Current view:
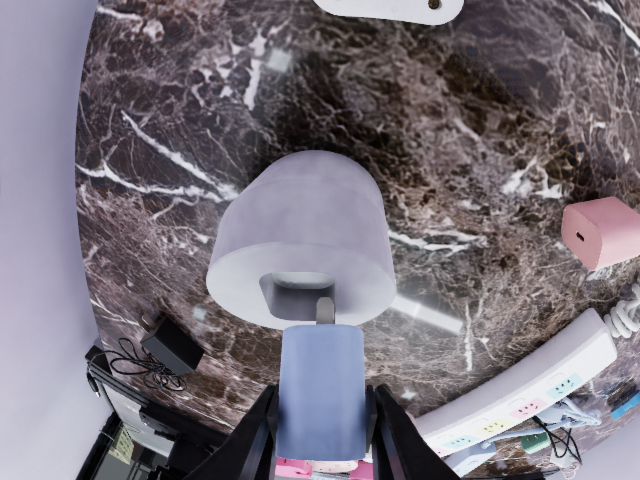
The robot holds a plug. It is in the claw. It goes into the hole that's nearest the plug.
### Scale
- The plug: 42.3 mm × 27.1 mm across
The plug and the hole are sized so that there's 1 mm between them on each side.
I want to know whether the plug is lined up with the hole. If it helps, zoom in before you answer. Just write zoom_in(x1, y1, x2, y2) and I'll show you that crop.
zoom_in(230, 200, 510, 480)
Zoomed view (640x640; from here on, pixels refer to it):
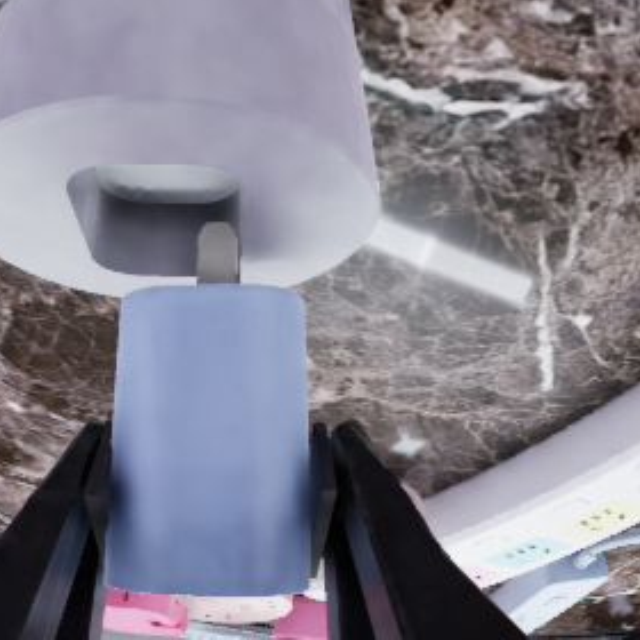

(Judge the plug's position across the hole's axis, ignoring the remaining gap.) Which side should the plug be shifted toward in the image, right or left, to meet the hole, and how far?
Left, 10 mm

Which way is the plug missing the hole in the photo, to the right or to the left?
It's missing it to the right.

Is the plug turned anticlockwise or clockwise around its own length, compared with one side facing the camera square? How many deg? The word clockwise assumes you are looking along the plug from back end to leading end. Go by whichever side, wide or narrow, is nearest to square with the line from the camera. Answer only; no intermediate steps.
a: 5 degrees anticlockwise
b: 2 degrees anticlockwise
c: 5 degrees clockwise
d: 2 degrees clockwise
a

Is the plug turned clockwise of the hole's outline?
No.

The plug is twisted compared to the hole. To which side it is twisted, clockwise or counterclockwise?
Counterclockwise

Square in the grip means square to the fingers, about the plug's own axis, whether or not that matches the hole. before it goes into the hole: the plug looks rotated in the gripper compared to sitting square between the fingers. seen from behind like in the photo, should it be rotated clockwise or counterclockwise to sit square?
clockwise

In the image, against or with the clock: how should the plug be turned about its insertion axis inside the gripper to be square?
with the clock

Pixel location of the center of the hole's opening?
(161, 229)

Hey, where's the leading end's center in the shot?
(220, 238)

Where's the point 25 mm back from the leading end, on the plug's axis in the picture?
(218, 378)

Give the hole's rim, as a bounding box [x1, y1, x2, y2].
[66, 164, 247, 276]

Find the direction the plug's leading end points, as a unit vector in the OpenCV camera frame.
[0.02, -0.80, 0.59]

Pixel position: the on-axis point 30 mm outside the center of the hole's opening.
(153, 397)

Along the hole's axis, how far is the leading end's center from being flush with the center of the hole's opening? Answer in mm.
1 mm

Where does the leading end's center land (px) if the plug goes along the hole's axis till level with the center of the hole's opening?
(220, 231)

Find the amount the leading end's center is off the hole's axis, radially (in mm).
10 mm
